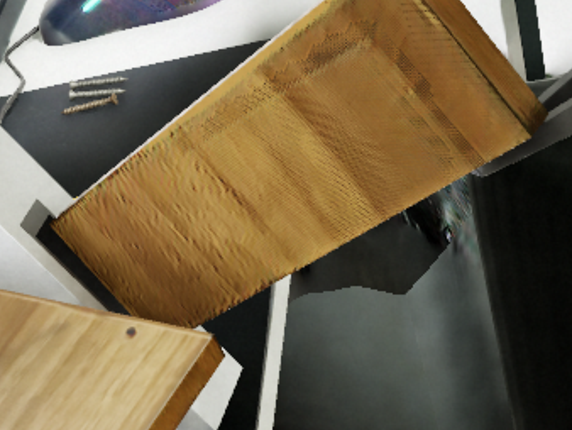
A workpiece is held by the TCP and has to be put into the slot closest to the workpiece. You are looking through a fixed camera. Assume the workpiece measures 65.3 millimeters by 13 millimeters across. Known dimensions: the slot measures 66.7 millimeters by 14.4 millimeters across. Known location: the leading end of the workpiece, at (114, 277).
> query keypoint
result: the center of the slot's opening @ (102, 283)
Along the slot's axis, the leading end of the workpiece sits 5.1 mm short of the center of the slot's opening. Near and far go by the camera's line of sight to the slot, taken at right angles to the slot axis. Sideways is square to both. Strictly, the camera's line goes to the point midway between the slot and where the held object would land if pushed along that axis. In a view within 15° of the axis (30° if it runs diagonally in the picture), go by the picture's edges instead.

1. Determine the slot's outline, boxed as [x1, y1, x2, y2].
[35, 213, 165, 351]

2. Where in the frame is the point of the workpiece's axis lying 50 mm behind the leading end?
(179, 232)

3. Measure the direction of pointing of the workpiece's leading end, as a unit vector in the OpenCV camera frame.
[-0.56, 0.25, 0.79]

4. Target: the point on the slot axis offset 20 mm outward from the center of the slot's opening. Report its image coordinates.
(135, 263)

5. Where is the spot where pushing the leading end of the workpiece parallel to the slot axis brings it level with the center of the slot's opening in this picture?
(106, 282)

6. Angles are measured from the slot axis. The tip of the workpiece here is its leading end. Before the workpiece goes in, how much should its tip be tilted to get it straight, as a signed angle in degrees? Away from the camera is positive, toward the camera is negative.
-14°

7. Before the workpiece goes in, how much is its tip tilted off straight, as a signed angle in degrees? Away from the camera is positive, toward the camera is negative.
+14°

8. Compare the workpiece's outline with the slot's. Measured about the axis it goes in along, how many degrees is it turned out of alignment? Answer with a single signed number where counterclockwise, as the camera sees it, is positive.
-9 degrees

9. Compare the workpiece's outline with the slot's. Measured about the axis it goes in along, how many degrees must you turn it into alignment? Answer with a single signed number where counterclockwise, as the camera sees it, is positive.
+9 degrees

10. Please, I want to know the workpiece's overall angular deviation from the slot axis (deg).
14°
